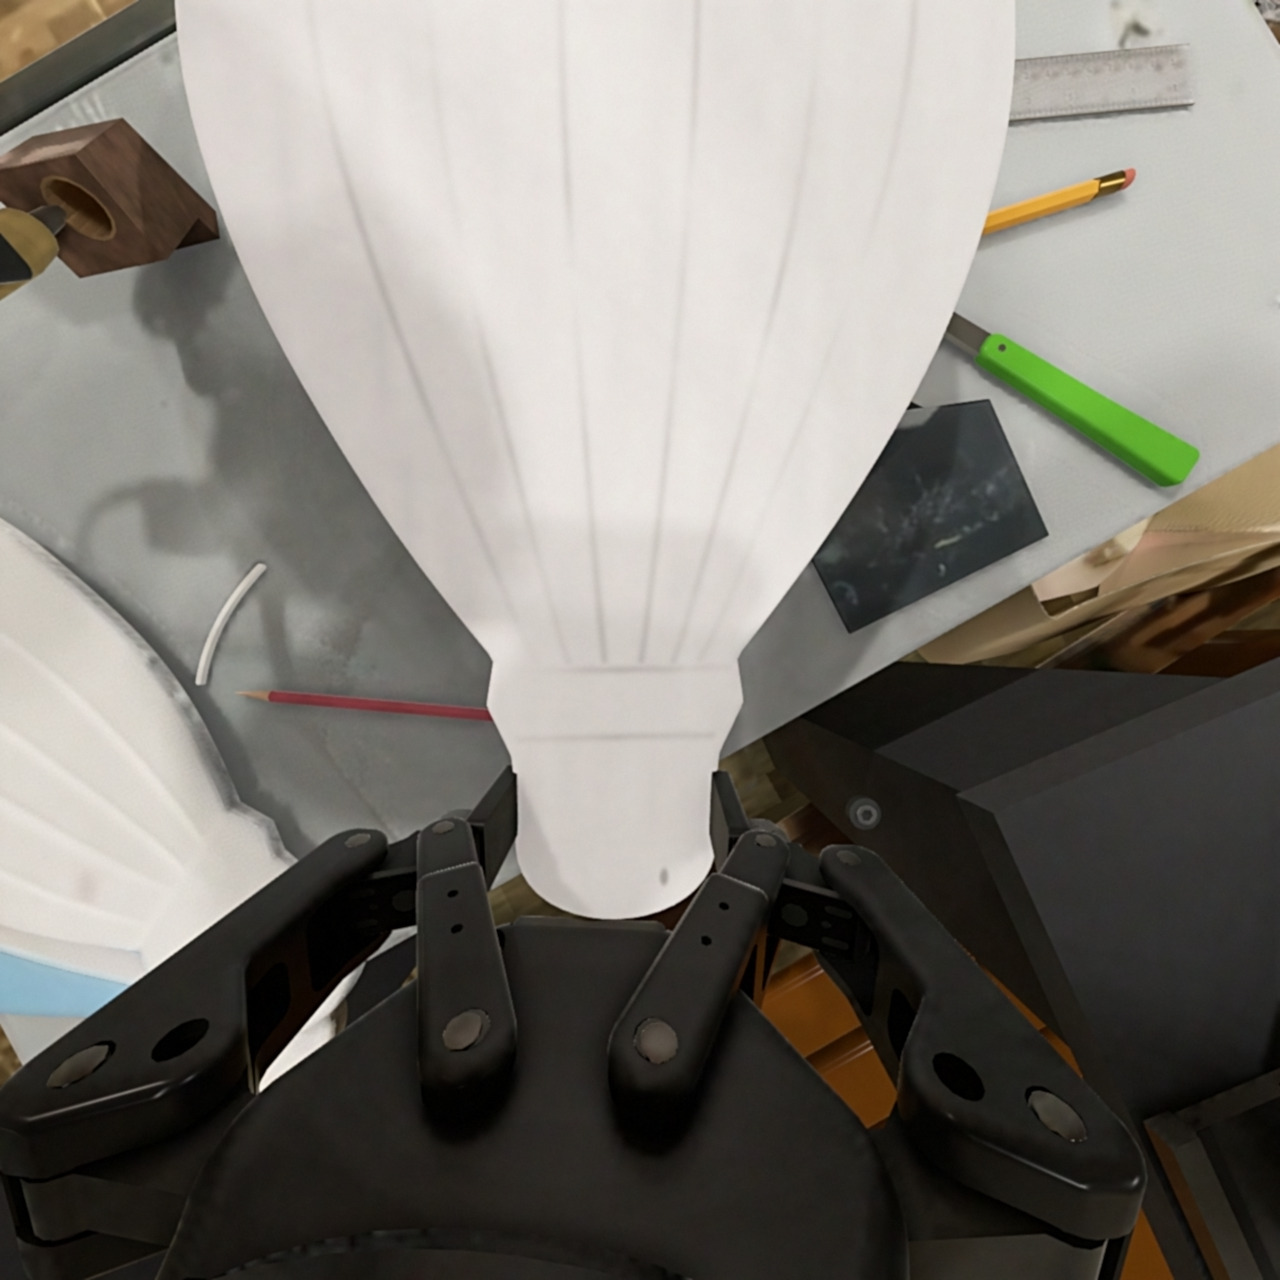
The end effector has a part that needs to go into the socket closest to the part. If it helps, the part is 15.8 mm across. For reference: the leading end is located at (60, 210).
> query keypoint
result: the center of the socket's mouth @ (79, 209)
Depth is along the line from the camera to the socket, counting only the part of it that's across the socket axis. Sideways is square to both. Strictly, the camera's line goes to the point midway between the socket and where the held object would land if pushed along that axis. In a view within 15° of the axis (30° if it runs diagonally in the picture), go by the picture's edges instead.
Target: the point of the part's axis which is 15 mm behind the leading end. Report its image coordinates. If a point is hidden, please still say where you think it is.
(37, 226)
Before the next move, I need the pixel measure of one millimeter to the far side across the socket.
2.1
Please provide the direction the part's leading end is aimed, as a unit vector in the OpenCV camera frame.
[-0.07, -0.88, 0.47]
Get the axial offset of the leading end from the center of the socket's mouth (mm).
5.5
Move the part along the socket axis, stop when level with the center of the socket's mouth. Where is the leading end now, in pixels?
(66, 205)
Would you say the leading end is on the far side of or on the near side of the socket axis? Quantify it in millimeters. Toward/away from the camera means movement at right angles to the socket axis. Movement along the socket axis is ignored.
2.6 mm to the far side
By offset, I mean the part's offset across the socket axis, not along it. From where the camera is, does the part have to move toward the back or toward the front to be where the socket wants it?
front
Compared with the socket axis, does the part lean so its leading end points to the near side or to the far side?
near side
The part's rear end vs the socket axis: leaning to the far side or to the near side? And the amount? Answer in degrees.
8° to the far side
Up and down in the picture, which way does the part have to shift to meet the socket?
Down
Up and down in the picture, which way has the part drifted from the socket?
Up
